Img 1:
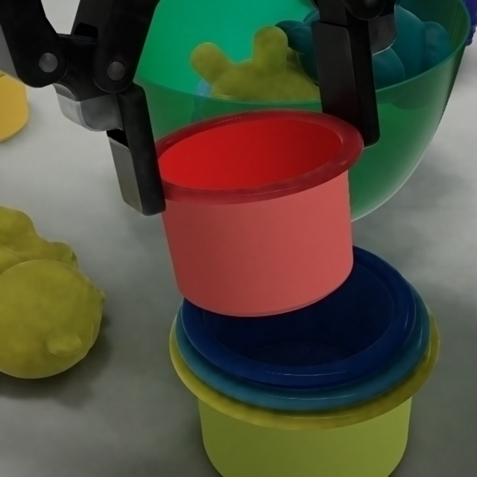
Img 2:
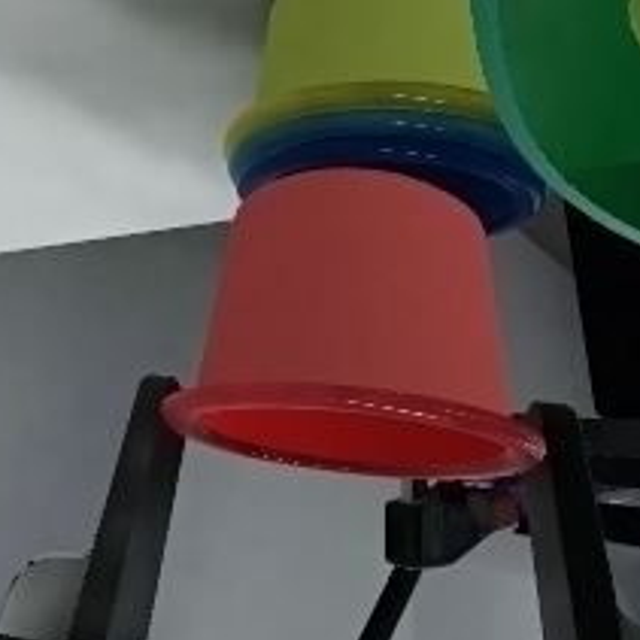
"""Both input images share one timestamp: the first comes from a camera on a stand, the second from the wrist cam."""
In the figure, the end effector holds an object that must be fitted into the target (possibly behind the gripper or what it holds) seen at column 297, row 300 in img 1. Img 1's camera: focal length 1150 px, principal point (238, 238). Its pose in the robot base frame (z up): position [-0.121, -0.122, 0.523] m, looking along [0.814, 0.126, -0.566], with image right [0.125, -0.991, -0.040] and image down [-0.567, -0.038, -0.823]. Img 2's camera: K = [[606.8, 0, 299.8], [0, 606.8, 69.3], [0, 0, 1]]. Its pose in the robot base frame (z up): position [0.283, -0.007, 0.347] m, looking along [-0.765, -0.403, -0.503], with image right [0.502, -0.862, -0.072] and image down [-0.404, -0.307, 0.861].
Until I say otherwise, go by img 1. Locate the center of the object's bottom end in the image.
(265, 275)
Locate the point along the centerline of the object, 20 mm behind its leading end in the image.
(257, 219)
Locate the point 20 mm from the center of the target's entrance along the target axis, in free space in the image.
(297, 248)
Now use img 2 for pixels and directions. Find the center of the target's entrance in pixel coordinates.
(385, 210)
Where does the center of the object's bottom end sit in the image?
(356, 226)
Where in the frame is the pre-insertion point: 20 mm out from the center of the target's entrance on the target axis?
(385, 296)
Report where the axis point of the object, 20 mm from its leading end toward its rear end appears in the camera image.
(353, 315)
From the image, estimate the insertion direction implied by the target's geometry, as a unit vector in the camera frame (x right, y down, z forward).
[0.07, -0.86, 0.50]
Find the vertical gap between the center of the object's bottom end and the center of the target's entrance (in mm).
7
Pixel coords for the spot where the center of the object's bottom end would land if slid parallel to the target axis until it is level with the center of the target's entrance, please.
(357, 198)
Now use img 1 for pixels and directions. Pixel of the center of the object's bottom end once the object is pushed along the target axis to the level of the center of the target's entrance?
(266, 292)
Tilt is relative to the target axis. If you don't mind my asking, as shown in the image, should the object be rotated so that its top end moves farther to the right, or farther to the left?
Its top end should move 6° farther to the right.
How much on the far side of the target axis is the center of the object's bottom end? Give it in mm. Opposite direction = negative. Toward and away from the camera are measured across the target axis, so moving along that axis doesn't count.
4
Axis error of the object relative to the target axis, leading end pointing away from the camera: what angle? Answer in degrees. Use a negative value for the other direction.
-8
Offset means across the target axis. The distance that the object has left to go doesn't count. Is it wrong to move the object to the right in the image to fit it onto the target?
No
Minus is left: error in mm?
-10 mm
